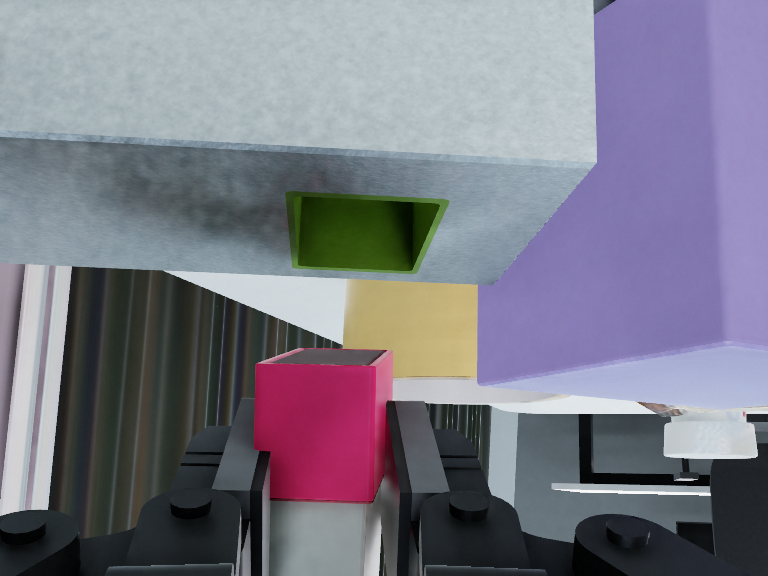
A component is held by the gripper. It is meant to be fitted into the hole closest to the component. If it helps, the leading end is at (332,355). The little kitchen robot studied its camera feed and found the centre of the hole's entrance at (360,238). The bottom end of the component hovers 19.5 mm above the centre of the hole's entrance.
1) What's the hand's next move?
Tilt the component's back end 13 deg nearer to the camera, pivoting on its leading end. Turn it 8 deg clockwise, as seen from its back end. Shift the component 3.9 mm to the right. Then slide it straight in.
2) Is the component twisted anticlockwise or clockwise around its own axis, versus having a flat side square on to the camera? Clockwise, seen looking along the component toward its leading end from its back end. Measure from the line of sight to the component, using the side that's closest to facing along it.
anticlockwise
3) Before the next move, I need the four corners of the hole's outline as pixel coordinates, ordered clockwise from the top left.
(293,196), (441,203), (411,271), (298,266)
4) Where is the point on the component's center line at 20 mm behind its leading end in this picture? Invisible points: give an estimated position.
(330,479)
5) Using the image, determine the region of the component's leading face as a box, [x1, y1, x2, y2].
[254, 347, 393, 366]
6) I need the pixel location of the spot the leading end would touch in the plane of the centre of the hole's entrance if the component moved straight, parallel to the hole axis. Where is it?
(337,239)
